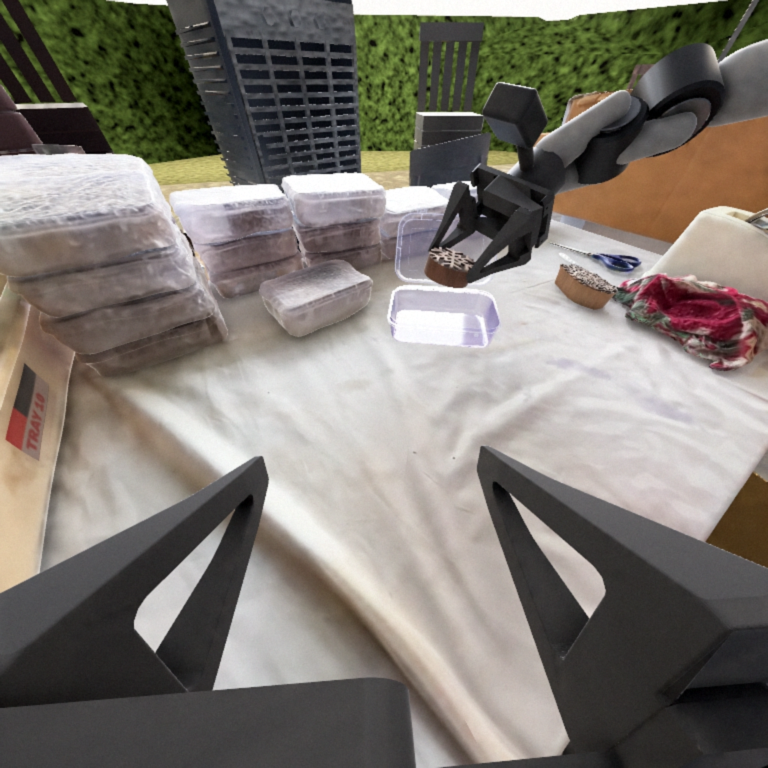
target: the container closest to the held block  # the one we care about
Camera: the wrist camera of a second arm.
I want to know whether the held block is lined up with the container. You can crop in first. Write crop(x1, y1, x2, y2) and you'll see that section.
crop(310, 190, 540, 420)
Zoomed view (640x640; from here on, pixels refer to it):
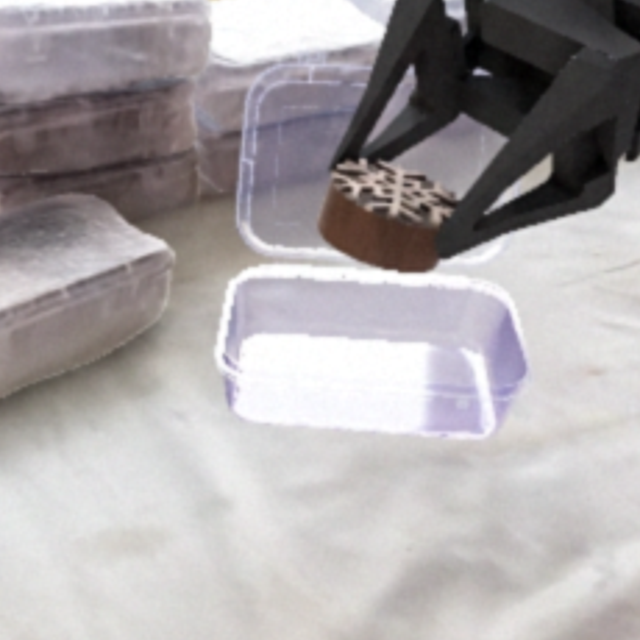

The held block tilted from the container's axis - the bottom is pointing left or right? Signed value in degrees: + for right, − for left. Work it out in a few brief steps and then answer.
Bottom at (376, 241)
20 mm back along its center line: (391, 197)
If it were straight, that would be at (384, 196)
The difference has a component of 6.8 px right
At about 2.36 px/mm, that's 6.8 / 2.36 = 2.9 mm
Its top leans asin(2.9 / 20) = 8° that way, so its bottom points left
=> -8

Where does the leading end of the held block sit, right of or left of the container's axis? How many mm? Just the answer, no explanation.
left, 4.3 mm

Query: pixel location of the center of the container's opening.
(371, 321)

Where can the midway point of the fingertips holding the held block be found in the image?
(383, 213)

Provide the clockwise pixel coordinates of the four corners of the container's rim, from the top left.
(238, 265), (504, 281), (533, 389), (220, 366)

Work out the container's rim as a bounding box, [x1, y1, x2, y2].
[220, 265, 533, 389]

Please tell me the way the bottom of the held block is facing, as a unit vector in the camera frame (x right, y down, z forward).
[-0.16, 0.67, 0.72]

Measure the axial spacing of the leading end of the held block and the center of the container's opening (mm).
27.4 mm

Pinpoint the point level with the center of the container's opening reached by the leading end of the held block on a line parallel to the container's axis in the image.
(366, 296)
